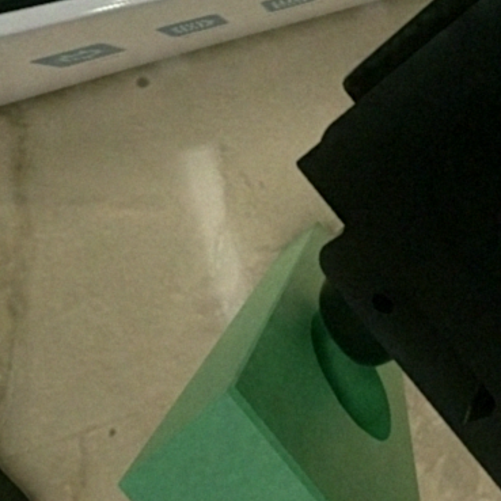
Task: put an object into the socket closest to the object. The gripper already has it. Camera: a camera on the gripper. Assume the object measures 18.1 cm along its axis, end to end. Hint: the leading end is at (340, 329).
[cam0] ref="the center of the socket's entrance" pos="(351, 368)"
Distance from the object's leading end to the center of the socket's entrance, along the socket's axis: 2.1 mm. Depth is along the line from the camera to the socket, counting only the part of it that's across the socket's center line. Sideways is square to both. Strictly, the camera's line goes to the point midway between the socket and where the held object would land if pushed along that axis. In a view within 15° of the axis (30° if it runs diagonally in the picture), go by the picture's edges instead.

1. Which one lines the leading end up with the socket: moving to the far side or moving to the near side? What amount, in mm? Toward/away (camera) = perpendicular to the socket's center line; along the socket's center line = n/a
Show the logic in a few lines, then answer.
Leading end at (340, 329), socket at (351, 368)
Gap along the axis ≈ 2.1 mm
Pushed straight in, it lands at (332, 336)
Its miss has a component of 1.0 px to the far side
Scale that way ≈ 1.39 px/mm
Offset = 1.0 / 1.39 = 0.7 mm
Answer: Near side, 0.7 mm

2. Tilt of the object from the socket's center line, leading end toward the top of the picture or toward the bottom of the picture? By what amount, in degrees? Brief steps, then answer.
Leading end at (340, 329)
10 mm back along its center line: (374, 299)
If it were straight, that would be at (374, 298)
The difference has a component of 0.3 px toward the bottom of the picture
At about 4.03 px/mm, that's 0.3 / 4.03 = 0.1 mm
Its rear end leans asin(0.1 / 10) = 1° that way, so its leading end points toward the top of the picture
Answer: Up, 1°

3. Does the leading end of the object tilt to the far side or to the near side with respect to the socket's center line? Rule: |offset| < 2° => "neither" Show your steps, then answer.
If it were straight, the object would be seen about 75° from end-on
It's seen about 70° from end-on
Its rear end leans 75 - 70 = 5° to the near side, so its leading end points to the far side
Answer: Far side

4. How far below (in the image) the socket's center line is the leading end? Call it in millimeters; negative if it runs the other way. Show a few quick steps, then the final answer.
Leading end at (340, 329), socket at (351, 368)
Gap along the axis ≈ 2.1 mm
Pushed straight in, it lands at (332, 336)
Its miss has a component of 37.9 px toward the top of the picture
Scale that way ≈ 4.31 px/mm
Offset = 37.9 / 4.31 = 8.8 mm
Answer: -8.8

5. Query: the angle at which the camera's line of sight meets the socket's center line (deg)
74°

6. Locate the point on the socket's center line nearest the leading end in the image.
(359, 361)
